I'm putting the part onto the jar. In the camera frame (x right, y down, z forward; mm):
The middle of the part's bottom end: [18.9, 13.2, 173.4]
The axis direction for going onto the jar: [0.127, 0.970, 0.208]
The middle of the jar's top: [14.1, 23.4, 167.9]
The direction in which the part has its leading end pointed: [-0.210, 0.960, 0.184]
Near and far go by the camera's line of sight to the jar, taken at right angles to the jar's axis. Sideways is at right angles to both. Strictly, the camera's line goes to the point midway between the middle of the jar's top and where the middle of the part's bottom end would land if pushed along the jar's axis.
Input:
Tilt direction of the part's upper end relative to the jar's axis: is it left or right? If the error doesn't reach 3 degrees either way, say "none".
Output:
right
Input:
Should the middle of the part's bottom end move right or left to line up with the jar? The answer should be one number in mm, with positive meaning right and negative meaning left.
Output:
-5.4
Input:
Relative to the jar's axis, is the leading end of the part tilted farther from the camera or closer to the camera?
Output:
closer
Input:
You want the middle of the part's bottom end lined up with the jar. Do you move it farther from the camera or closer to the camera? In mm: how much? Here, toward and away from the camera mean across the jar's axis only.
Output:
7.9 mm closer
